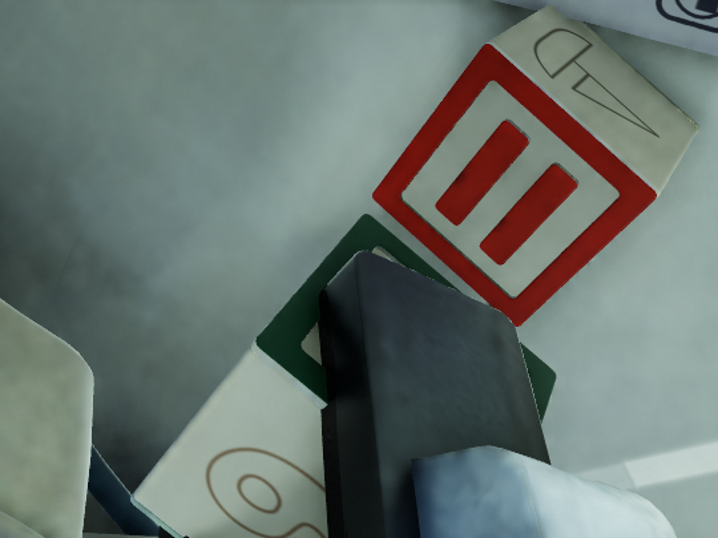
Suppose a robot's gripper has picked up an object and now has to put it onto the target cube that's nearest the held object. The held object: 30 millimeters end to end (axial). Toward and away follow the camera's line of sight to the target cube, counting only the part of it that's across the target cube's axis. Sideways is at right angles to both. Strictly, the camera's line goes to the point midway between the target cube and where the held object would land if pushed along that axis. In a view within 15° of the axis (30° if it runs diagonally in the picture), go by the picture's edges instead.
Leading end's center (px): (390, 366)
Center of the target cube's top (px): (502, 196)
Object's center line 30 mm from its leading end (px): (297, 520)
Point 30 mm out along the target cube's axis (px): (415, 288)
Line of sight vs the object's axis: 37.6°
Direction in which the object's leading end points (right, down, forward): [0.36, -0.53, 0.77]
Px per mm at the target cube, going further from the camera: 6.7
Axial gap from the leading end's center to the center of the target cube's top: 26 mm
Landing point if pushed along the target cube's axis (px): (464, 281)
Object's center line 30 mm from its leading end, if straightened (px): (268, 508)
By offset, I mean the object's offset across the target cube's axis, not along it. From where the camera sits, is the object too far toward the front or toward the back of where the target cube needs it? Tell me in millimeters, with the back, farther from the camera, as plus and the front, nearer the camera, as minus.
+14 mm
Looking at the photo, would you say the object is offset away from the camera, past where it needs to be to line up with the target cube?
Yes
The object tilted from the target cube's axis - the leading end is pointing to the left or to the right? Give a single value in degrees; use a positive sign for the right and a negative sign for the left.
-5.7
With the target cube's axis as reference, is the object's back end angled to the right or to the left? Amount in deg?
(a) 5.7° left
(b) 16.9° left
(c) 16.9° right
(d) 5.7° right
d
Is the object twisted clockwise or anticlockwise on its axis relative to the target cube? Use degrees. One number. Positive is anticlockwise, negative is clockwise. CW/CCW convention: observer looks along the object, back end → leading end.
-1.5
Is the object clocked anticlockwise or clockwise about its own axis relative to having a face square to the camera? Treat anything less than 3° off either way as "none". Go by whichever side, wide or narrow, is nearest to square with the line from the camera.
Clockwise
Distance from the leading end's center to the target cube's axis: 15 mm
